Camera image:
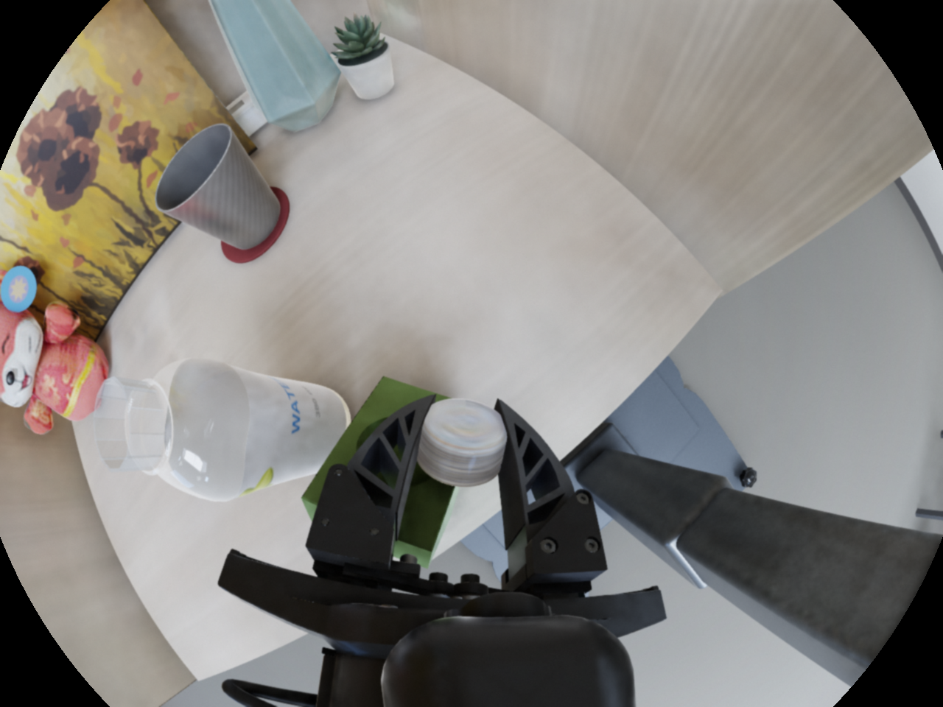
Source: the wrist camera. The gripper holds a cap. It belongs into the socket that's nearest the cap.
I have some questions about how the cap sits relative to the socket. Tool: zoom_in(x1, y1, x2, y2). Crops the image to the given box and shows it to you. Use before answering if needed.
zoom_in(320, 270, 690, 640)
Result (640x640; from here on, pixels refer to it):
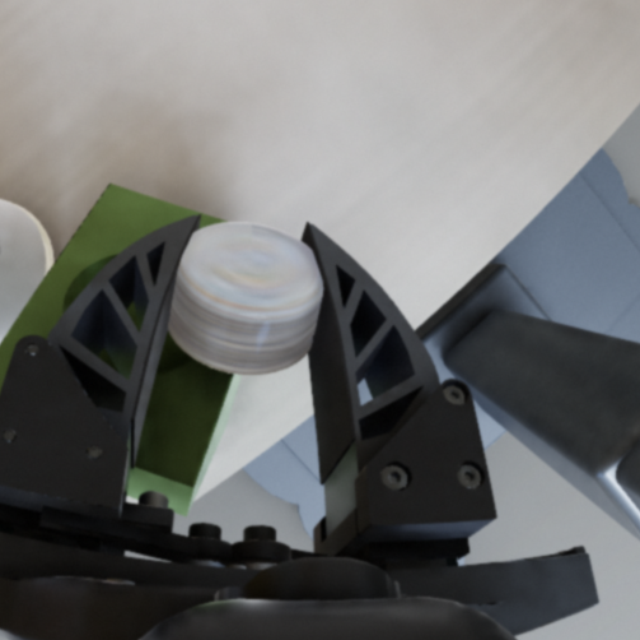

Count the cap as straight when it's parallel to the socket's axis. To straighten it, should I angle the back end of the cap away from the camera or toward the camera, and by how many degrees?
Toward the camera, 12.1 degrees

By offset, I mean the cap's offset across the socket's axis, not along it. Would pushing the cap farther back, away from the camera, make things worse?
No

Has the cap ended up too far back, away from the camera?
No
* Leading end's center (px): [240, 321]
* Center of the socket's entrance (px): [138, 309]
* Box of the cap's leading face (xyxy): [164, 275, 314, 376]
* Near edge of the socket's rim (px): [125, 373]
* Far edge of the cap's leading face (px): [242, 276]
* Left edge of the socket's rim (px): [64, 296]
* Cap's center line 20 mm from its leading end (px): [252, 263]
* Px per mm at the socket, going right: 3.4
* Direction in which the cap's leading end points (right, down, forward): [-0.17, 0.90, 0.41]
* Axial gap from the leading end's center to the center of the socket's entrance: 11 mm
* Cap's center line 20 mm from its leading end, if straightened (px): [252, 274]
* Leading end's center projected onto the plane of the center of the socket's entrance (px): [234, 343]
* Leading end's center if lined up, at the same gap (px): [139, 286]
